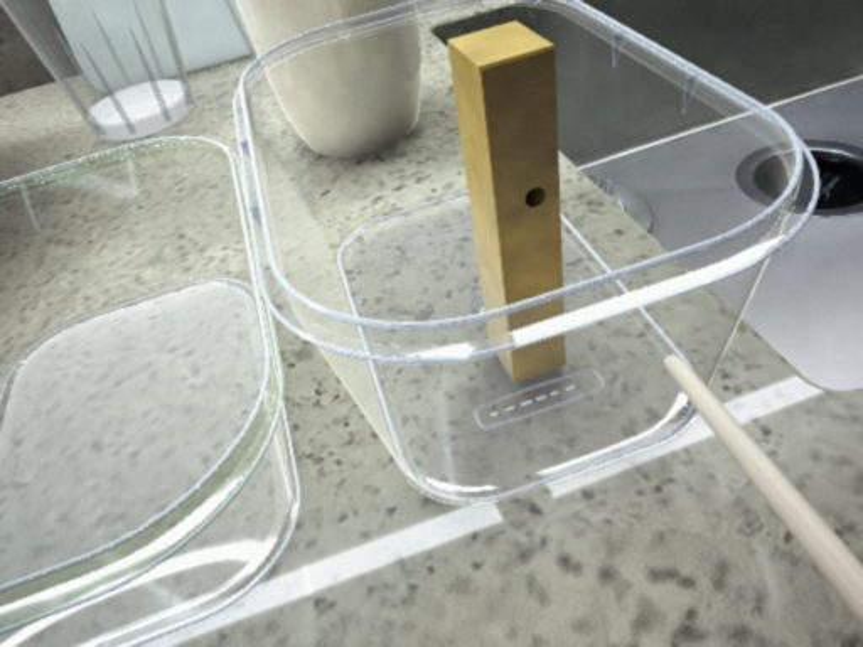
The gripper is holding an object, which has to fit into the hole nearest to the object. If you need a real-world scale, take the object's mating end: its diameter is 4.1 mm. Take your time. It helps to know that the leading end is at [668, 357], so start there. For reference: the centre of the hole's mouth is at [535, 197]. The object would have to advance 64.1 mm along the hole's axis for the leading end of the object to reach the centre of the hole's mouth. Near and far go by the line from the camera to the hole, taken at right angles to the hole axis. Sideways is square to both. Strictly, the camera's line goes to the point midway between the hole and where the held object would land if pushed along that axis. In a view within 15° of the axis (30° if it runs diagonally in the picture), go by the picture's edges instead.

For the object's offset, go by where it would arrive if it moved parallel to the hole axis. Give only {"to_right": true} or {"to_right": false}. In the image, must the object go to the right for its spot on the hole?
{"to_right": true}

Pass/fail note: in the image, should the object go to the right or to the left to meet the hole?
To the right

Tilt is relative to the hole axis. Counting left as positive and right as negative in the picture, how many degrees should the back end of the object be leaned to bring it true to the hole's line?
-3°
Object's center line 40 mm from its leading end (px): [821, 544]
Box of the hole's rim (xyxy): [525, 187, 545, 207]
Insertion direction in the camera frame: [-0.31, -0.60, 0.74]
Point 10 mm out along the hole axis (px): [552, 215]
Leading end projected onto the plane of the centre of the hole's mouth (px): [525, 200]
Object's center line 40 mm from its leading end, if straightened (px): [830, 535]
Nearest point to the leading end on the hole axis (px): [681, 353]
